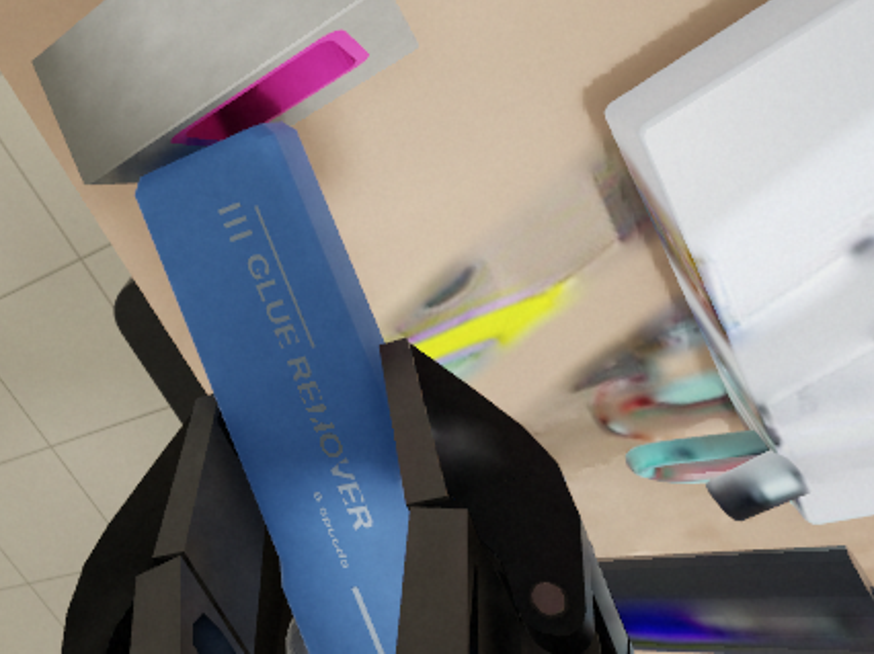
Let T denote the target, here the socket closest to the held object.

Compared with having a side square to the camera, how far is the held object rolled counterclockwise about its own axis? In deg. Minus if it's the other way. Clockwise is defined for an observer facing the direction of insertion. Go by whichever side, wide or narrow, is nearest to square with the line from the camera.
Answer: 22
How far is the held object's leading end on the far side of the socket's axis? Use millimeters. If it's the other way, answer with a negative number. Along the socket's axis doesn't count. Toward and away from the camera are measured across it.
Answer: 2.1
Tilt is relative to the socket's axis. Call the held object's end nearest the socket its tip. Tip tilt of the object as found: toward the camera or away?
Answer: As found, the tip is tilted 10° toward the camera.
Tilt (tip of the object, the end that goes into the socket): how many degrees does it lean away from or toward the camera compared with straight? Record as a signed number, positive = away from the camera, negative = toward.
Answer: -10°
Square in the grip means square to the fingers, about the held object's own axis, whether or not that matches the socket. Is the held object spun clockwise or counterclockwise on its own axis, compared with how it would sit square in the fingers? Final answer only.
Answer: Counterclockwise
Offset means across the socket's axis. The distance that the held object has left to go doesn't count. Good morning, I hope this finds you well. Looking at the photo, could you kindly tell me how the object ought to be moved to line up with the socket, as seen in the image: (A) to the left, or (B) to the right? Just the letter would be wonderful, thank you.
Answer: B
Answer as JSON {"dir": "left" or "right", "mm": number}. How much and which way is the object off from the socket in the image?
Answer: {"dir": "left", "mm": 17.5}
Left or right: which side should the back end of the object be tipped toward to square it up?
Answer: Right
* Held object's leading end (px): (212, 149)
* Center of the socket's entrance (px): (273, 97)
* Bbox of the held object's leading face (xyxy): [129, 119, 290, 181]
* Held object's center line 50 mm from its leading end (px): (297, 355)
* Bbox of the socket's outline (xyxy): [178, 36, 359, 142]
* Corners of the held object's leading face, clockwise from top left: (129, 181), (262, 121), (290, 119), (175, 170)
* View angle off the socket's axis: 74 degrees
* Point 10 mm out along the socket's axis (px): (294, 136)
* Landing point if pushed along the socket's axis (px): (206, 135)
